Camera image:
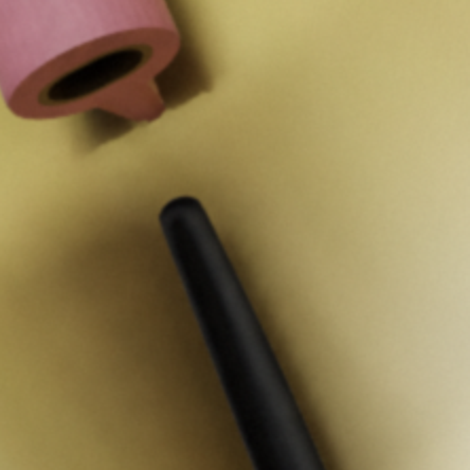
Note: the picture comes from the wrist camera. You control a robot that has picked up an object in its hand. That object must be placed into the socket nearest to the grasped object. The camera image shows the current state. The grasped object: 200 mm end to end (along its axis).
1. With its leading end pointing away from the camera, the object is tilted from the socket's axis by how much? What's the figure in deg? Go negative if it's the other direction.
0.7

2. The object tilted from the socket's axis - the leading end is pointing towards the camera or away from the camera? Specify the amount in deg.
Away, 0.7°

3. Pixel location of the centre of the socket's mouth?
[95, 75]

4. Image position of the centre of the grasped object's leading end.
[174, 199]

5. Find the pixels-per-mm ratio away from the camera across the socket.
3.6

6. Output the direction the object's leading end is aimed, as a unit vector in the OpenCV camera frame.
[-0.37, -0.91, 0.16]

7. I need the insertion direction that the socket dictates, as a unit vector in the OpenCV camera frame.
[-0.39, -0.91, 0.15]

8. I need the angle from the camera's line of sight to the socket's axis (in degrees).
70.0°

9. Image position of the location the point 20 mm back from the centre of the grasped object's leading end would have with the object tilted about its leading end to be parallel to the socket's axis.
[257, 393]

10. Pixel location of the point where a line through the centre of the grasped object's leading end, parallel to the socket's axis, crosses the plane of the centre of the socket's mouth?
[118, 67]
